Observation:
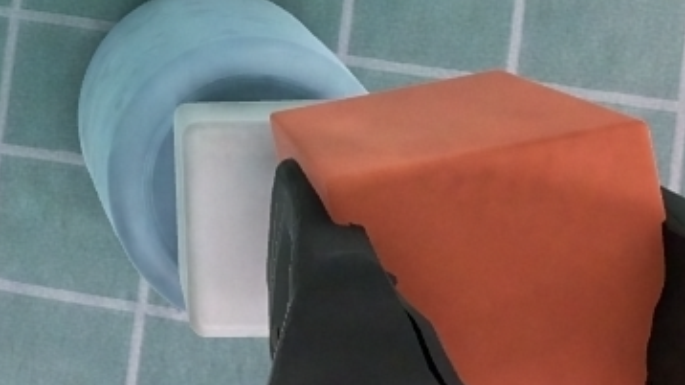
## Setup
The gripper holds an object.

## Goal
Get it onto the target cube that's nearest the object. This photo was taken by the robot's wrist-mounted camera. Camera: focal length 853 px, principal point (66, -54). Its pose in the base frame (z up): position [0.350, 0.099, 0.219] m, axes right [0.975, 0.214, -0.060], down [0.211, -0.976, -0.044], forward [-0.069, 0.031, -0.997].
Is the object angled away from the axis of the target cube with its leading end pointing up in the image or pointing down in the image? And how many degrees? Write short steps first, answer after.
Leading end at (405, 204)
30 mm back along its center line: (497, 289)
If it were straight, that would be at (493, 271)
The difference has a component of 18.1 px down in the image
At about 8.89 px/mm, that's 18.1 / 8.89 = 2.0 mm
Its tail end leans asin(2.0 / 30) = 4° that way, so its leading end points up in the image
Final answer: 4° up
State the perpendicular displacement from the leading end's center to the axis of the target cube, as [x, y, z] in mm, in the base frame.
[-13.7, -9.4, 0.0]
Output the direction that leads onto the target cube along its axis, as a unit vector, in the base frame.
[0.00, 0.00, -1.00]
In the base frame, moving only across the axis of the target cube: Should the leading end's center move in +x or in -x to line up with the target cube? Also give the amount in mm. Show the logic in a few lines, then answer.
Move right ≈ -15.4 mm, along [0.98, 0.21, 0.00]
Move down in the image ≈ 6.3 mm, along [0.21, -0.98, 0.00]
x: -15.4 × 0.98 + 6.3 × 0.21 = -13.8 mm
Final answer: 13.8 mm -x
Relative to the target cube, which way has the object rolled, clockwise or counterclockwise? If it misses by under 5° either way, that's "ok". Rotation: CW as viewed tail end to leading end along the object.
Counterclockwise
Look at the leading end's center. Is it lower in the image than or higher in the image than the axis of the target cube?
Higher
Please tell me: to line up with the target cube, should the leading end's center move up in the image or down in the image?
Down
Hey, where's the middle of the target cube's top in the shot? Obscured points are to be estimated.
(293, 231)
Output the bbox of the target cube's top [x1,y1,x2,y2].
[185, 123, 402, 339]
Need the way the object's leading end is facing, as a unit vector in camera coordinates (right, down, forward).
[0.05, -0.02, 1.00]
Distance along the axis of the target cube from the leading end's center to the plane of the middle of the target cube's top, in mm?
6.7 mm
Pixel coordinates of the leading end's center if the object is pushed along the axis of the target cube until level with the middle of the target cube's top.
(391, 193)
